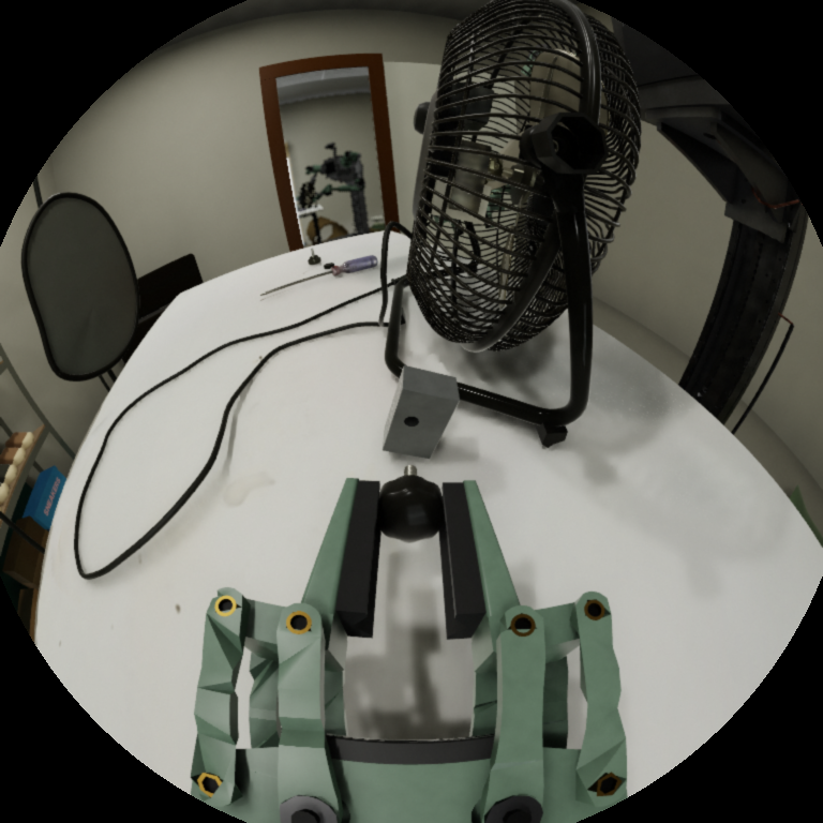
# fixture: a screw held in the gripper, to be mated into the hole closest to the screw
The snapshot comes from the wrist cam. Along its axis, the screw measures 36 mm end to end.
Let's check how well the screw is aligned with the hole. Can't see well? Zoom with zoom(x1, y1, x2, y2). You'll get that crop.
zoom(310, 390, 490, 570)
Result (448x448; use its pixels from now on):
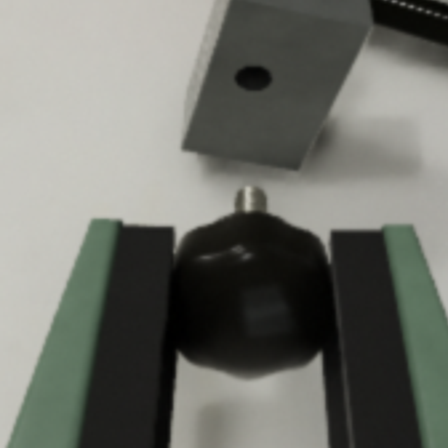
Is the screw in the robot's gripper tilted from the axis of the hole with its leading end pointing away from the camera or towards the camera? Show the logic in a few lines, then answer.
If it were straight, the screw would be seen about 54° from end-on
It's seen about 33° from end-on
Its tail end leans 54 - 33 = 21° towards the camera, so its leading end points away from the camera
So: Away
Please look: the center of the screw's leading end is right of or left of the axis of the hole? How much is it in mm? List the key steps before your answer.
Leading end at (251, 199), hole at (253, 78)
Gap along the axis ≈ 30.9 mm
Pushed straight in, it lands at (252, 76)
Its miss has a component of 0.7 px left
Scale that way ≈ 4.84 px/mm
Offset = 0.7 / 4.84 = 0.1 mm
So: Left, 0.1 mm
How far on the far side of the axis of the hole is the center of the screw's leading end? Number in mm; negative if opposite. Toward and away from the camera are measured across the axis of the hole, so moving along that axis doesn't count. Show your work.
Leading end at (251, 199), hole at (253, 78)
Gap along the axis ≈ 30.9 mm
Pushed straight in, it lands at (252, 76)
Its miss has a component of 1.6 px towards the camera
Scale that way ≈ 3.41 px/mm
Offset = 1.6 / 3.41 = 0.5 mm
So: -0.5
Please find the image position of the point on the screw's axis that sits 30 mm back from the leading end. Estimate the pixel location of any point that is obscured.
(250, 309)
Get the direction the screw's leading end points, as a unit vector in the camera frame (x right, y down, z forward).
[0.00, -0.37, 0.93]
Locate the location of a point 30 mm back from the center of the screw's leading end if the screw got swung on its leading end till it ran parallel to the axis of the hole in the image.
(249, 352)
